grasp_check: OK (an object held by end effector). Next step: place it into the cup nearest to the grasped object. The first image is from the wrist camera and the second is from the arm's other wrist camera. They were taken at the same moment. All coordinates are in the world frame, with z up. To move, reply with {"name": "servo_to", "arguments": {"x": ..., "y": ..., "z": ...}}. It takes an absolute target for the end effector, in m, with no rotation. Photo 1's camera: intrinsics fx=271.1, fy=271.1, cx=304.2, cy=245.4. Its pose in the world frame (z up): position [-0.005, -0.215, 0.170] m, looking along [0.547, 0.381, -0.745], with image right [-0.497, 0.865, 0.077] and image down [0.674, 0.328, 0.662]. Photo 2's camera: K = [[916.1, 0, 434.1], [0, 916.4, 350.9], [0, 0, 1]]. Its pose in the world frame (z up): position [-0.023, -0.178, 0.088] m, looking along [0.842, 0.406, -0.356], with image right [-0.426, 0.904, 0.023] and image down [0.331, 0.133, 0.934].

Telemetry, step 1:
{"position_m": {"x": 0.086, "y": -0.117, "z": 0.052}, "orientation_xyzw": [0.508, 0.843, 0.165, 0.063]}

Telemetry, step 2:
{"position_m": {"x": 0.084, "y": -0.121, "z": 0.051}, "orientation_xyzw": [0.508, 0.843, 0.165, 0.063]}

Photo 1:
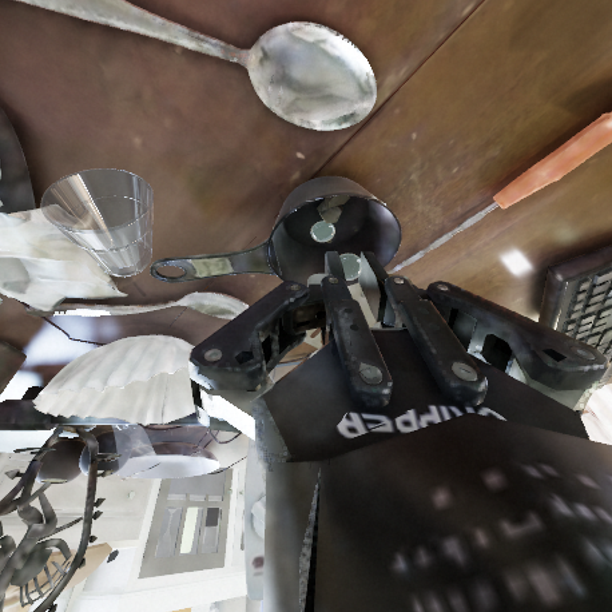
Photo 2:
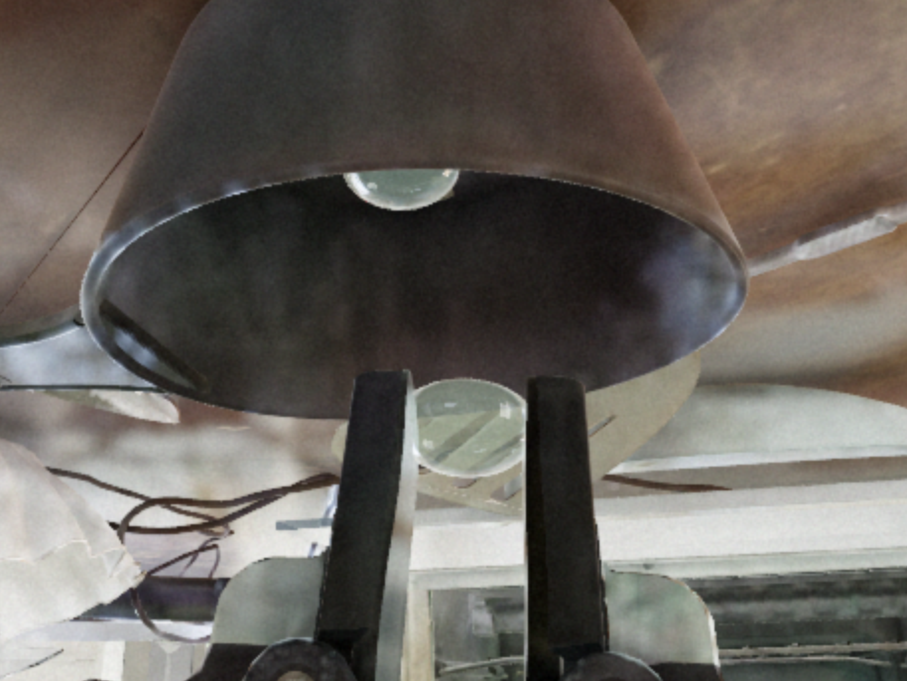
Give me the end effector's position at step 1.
{"x": 0.086, "y": -0.117, "z": 0.052}

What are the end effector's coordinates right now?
{"x": 0.084, "y": -0.121, "z": 0.051}

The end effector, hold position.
{"name": "servo_to", "arguments": {"x": 0.084, "y": -0.121, "z": 0.051}}

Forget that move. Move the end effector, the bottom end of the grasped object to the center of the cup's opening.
{"name": "servo_to", "arguments": {"x": 0.084, "y": -0.128, "z": 0.041}}
